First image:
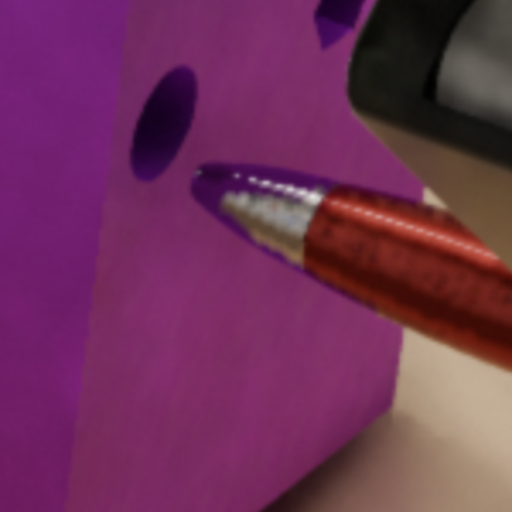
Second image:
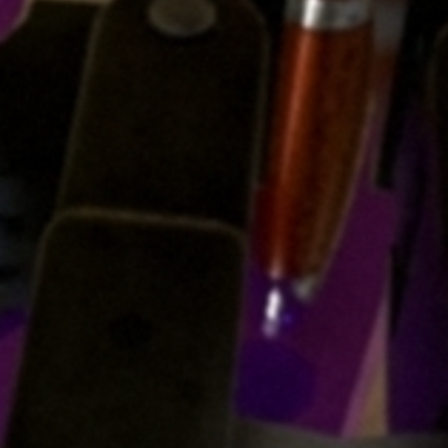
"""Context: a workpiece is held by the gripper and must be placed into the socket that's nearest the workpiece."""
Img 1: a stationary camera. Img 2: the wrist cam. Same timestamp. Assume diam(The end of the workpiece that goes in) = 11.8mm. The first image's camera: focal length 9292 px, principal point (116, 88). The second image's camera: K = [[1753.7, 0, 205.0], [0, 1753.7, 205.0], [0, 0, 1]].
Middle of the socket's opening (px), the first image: (164, 123)
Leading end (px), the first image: (197, 179)
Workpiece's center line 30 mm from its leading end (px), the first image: (456, 282)
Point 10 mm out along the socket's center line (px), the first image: (249, 158)
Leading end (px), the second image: (276, 328)
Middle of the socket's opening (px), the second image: (264, 382)
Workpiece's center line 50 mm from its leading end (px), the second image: (324, 12)
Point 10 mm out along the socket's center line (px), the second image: (271, 329)
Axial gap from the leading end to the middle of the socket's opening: 5 mm
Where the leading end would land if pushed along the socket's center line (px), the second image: (273, 352)
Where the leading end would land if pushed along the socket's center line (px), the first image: (159, 163)
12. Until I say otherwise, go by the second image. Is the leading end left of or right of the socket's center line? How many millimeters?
Right, 1 mm
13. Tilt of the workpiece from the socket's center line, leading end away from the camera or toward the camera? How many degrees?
Away, 1°
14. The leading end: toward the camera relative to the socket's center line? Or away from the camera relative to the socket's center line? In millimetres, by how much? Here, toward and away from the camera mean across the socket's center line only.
Away, 5 mm
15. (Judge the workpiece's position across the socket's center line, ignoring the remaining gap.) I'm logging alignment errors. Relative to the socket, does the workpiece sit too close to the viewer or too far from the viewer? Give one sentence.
It sits too far from the viewer.
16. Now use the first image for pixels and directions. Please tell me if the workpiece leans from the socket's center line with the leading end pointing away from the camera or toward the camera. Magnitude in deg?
Away, 1°
